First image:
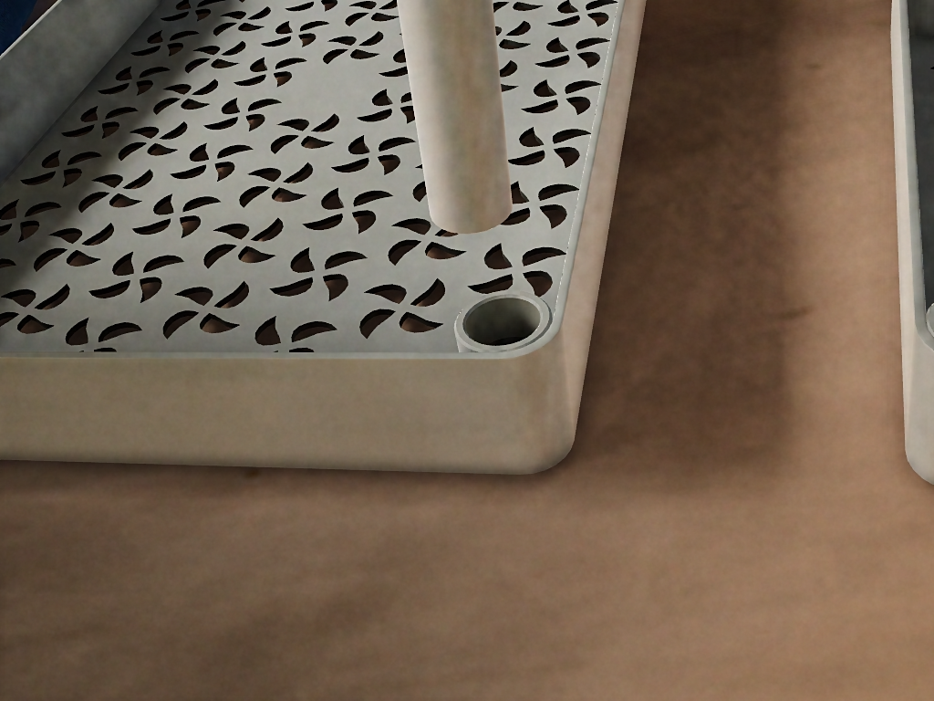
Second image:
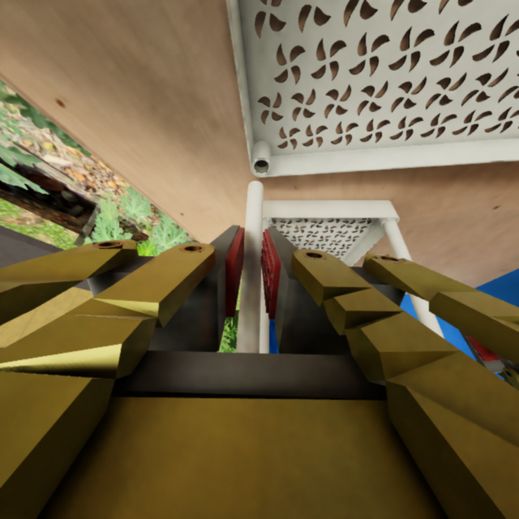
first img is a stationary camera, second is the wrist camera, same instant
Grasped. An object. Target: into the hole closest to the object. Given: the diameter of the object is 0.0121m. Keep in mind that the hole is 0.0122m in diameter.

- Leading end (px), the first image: (471, 210)
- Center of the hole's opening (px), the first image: (502, 319)
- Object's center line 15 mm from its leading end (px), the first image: (460, 121)
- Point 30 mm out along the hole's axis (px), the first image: (473, 161)
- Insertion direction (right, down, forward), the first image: [0.16, 0.75, 0.64]
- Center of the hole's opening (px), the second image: (261, 167)
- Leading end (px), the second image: (255, 186)
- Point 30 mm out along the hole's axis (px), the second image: (260, 192)
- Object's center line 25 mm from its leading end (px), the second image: (254, 212)
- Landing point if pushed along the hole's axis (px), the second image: (256, 167)
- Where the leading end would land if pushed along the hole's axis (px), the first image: (495, 336)
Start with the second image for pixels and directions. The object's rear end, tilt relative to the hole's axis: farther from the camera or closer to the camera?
Farther
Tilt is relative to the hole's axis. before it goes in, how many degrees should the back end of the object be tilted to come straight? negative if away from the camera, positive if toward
+3°
